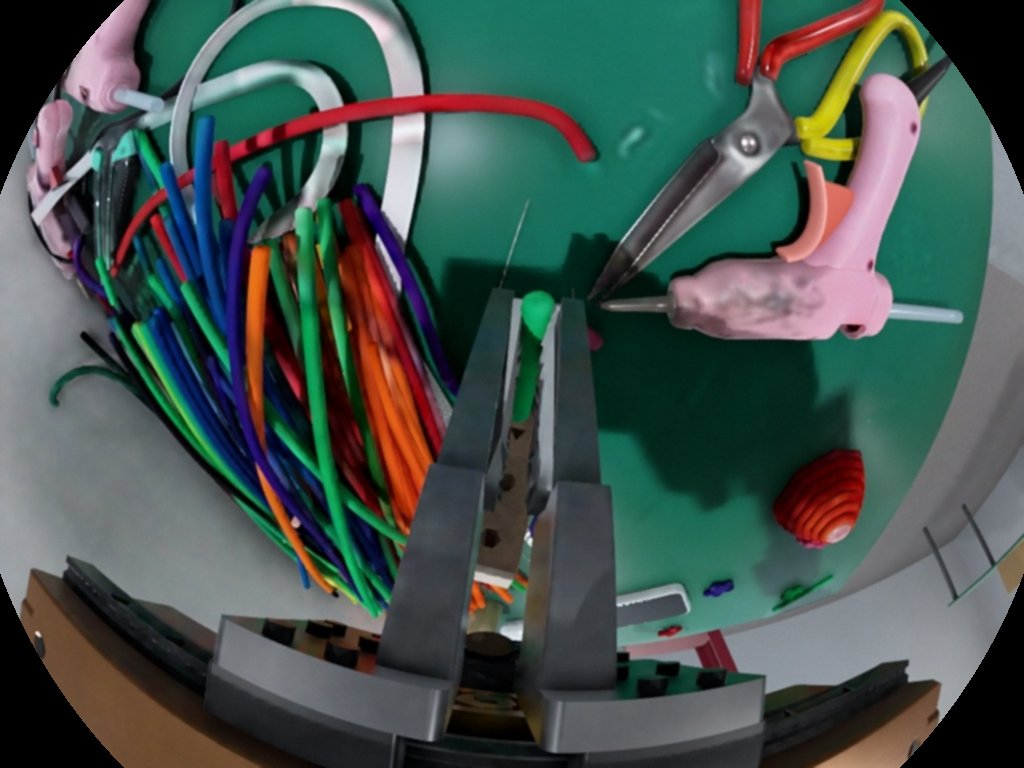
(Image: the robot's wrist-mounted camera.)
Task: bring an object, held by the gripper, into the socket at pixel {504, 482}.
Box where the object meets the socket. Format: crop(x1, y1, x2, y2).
crop(390, 320, 620, 550)
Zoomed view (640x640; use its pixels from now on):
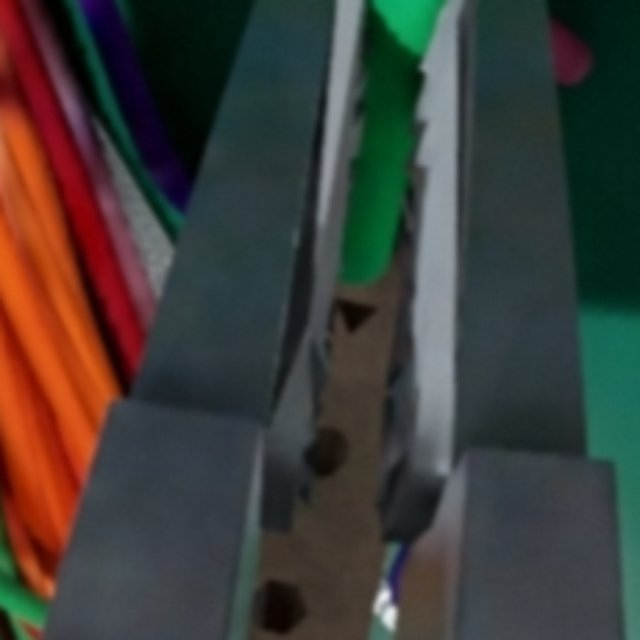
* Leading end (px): [357, 265]
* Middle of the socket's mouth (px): [319, 451]
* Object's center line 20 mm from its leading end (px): [377, 151]
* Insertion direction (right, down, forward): [-0.10, 0.62, 0.78]
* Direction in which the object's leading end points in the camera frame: [-0.07, 0.55, 0.83]

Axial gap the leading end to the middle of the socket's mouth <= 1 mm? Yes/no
No
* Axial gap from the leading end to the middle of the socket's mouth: 26.5 mm
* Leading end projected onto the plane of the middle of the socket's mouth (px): [332, 384]

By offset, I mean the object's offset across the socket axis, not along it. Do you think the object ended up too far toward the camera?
No

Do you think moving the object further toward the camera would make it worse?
No

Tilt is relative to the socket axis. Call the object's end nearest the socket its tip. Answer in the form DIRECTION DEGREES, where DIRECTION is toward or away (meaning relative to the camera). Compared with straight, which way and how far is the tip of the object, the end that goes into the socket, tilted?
away 5

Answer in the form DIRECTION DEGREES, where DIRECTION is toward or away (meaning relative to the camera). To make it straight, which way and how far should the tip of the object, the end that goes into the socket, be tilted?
toward 5

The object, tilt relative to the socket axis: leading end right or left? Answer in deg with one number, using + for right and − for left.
1
